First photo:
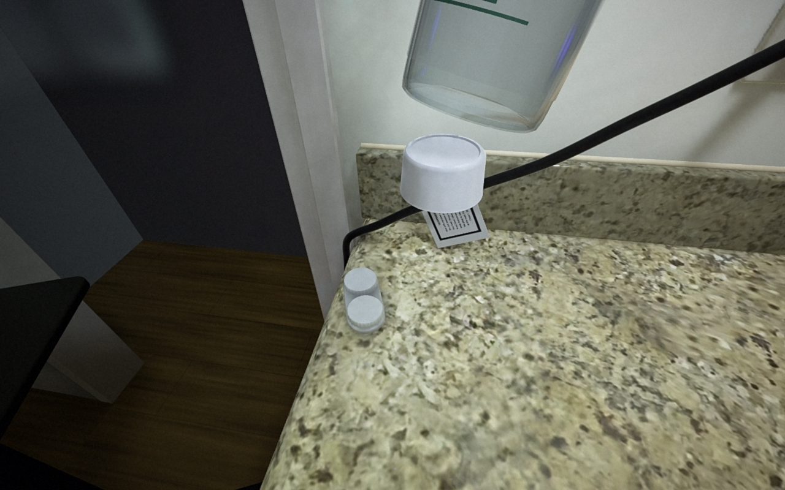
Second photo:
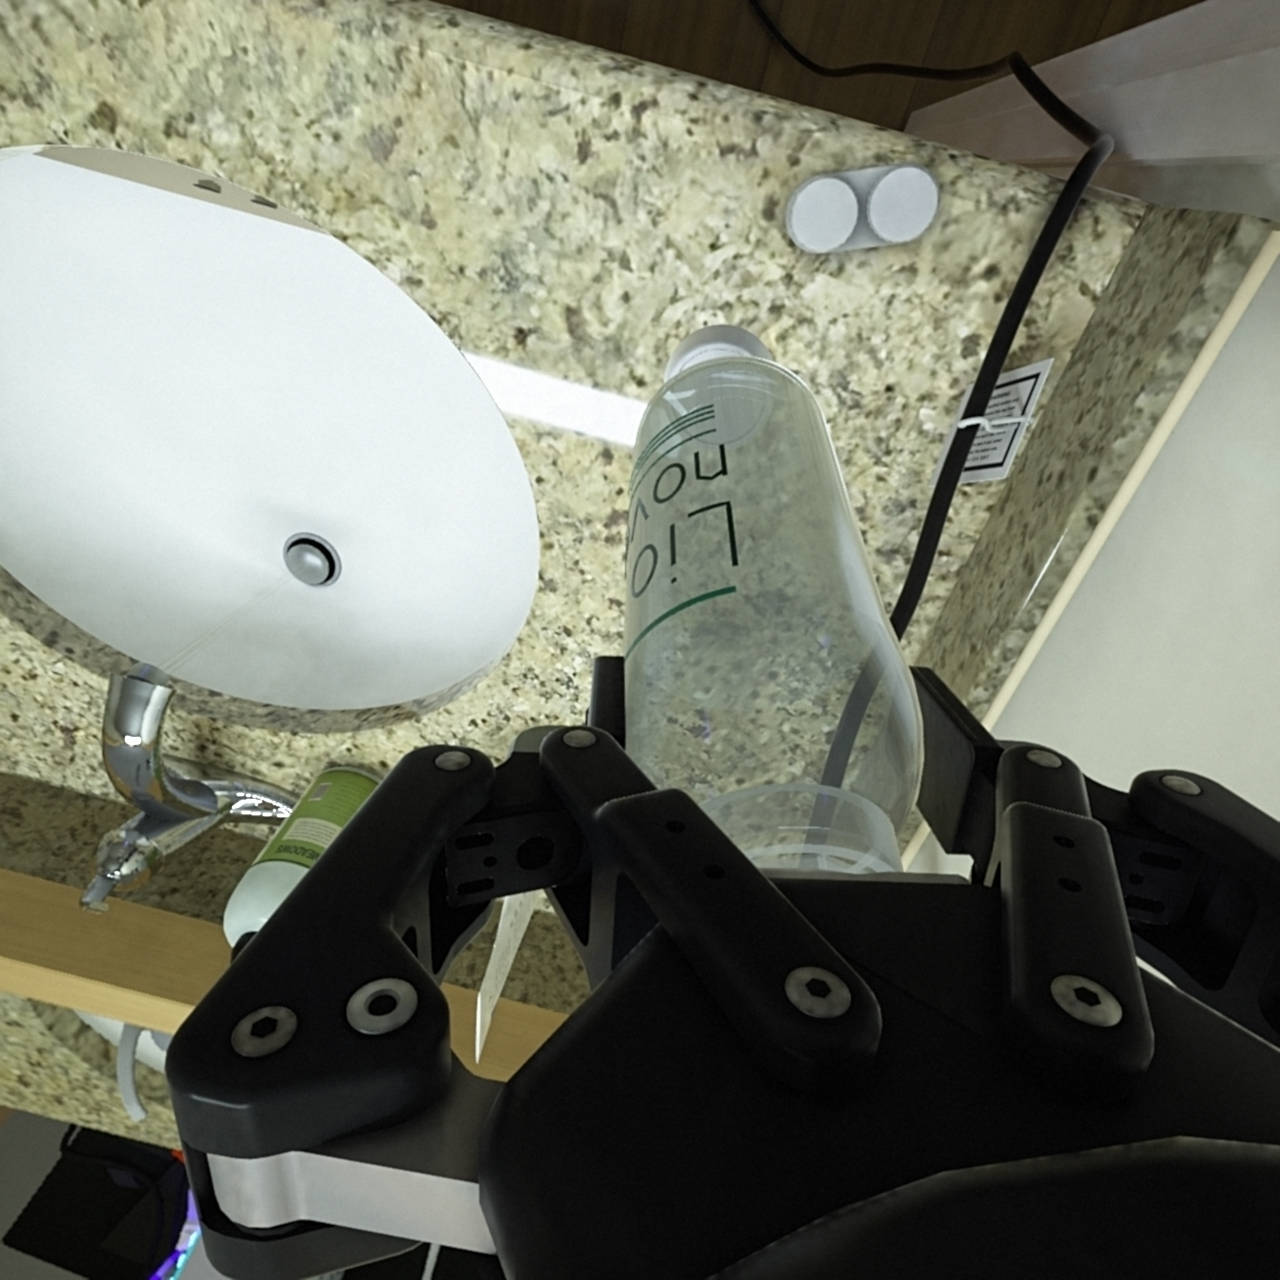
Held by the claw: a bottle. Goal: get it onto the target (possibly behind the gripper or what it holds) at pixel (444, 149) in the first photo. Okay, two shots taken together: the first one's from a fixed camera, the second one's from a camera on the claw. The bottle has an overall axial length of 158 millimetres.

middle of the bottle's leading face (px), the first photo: (467, 109)
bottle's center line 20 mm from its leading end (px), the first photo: (488, 52)
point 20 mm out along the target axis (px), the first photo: (449, 98)
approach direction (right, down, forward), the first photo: [0.02, 0.75, 0.66]
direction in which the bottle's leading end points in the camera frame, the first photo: [-0.25, 0.81, 0.54]
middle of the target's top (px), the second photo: (718, 398)
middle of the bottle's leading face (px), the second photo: (728, 440)
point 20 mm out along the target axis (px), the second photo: (715, 415)
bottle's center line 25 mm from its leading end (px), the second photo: (734, 490)
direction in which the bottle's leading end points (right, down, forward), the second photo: [0.01, -0.72, 0.69]
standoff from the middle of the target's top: 14.4 mm
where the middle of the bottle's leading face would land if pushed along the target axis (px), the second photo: (729, 427)
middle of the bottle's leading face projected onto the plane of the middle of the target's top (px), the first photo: (463, 143)
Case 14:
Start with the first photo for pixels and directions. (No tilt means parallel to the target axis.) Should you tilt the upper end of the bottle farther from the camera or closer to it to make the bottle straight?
closer
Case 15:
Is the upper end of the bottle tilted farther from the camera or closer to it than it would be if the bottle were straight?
farther
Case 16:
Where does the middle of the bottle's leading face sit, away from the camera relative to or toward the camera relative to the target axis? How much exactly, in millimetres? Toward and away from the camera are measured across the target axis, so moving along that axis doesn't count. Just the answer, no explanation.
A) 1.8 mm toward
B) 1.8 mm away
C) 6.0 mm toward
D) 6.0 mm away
D
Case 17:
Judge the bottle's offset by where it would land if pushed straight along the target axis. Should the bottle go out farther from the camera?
No
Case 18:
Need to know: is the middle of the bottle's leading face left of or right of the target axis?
right
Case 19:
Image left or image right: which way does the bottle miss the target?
Image right
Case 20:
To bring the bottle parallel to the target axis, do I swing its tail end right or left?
left
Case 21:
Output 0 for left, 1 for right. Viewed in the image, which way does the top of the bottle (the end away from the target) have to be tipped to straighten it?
0
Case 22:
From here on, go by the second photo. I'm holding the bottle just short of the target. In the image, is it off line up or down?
down
